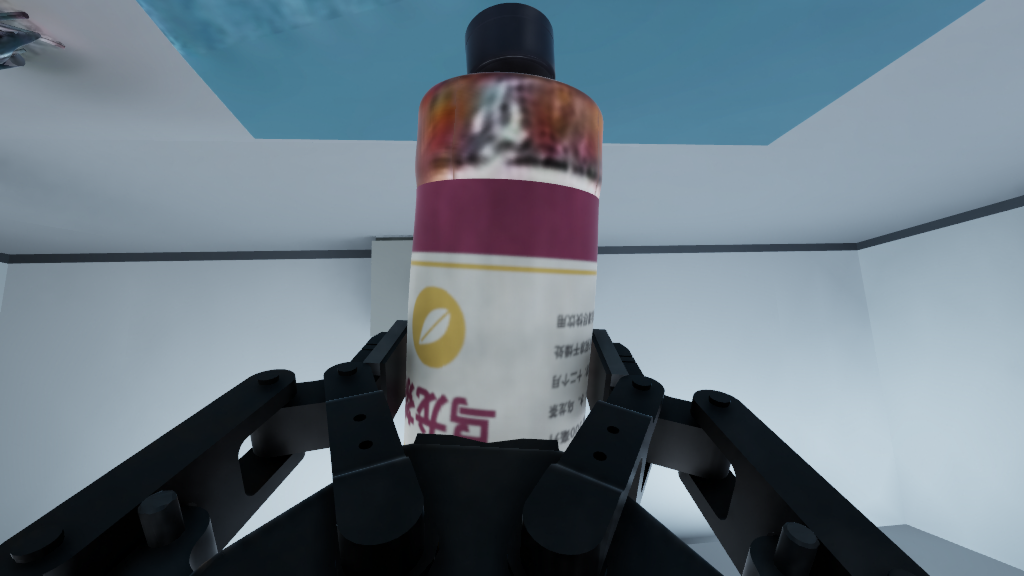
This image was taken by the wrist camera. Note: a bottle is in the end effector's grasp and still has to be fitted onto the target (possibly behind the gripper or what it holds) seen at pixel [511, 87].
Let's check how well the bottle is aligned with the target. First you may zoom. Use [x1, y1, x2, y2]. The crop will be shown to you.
[260, 0, 680, 420]
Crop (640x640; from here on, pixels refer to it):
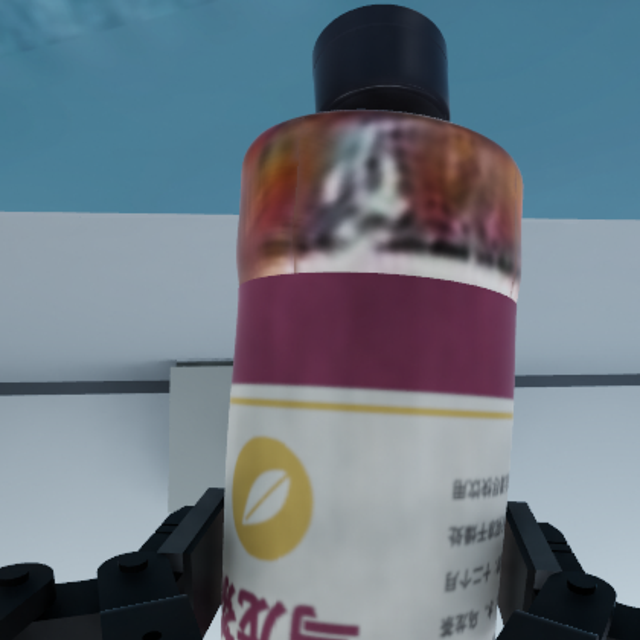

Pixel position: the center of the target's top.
(383, 133)

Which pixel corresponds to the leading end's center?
(383, 165)

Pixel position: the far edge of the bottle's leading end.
(387, 207)

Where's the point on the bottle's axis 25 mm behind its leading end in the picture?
(377, 275)

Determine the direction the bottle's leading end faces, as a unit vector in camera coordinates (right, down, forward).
[0.06, -1.00, -0.06]

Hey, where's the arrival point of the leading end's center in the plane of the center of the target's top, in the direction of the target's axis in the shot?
(382, 142)

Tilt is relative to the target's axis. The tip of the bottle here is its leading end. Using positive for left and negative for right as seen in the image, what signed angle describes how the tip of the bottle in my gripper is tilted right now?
-5.8°

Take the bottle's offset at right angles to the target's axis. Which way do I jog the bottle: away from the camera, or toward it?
toward

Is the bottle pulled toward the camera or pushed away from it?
pushed

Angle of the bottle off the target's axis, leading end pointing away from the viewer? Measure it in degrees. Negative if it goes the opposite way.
-12.1
